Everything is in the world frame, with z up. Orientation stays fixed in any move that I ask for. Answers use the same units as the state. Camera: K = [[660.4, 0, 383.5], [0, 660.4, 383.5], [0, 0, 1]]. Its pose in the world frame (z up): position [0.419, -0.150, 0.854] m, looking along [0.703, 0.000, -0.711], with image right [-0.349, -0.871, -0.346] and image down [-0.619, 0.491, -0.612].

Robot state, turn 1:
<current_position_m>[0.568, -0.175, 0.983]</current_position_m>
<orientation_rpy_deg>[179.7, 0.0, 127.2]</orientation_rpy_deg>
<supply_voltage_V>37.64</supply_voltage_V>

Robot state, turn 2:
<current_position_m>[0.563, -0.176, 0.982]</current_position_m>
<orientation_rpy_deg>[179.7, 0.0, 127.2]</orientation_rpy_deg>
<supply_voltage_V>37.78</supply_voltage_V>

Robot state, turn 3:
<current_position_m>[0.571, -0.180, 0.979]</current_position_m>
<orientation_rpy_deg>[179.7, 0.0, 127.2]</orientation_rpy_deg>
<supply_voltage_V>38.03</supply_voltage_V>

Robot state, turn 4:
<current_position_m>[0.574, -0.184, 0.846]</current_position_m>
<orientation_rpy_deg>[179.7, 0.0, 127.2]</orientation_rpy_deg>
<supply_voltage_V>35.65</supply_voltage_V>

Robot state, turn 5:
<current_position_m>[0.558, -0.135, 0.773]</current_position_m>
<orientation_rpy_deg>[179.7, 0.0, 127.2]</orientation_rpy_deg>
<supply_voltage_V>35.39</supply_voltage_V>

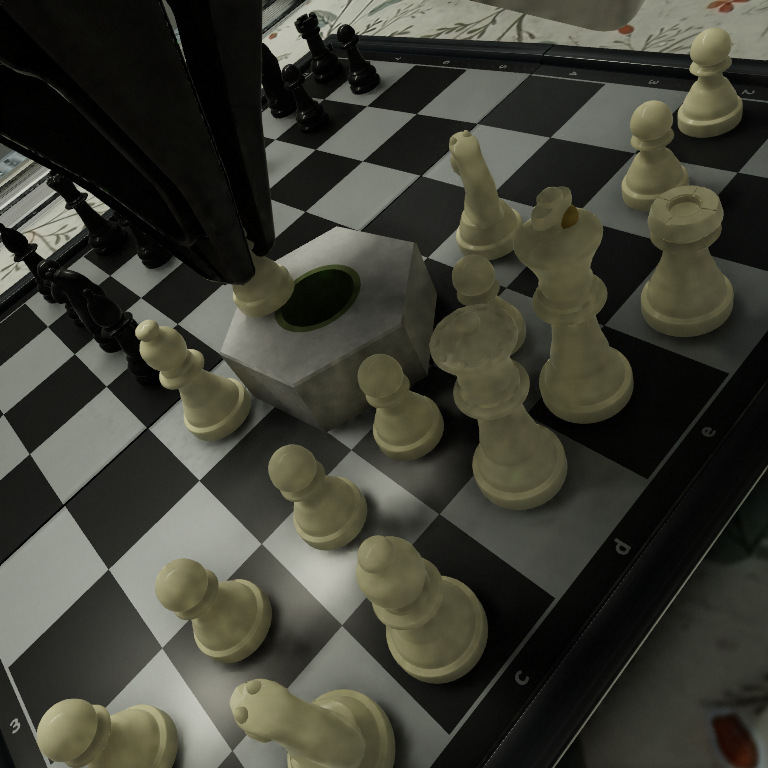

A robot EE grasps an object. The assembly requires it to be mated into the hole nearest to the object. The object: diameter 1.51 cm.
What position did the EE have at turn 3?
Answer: [0.571, -0.180, 0.979]

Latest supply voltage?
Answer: 35.39 V

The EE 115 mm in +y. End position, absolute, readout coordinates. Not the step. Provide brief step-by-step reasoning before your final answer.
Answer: Now at [0.558, -0.135, 0.773]
Move by [0.000, 0.115, 0.000]
x: 0.558 + 0.000 = 0.558
y: -0.135 + 0.115 = -0.020
z: 0.773 + 0.000 = 0.773
Answer: [0.558, -0.020, 0.773]
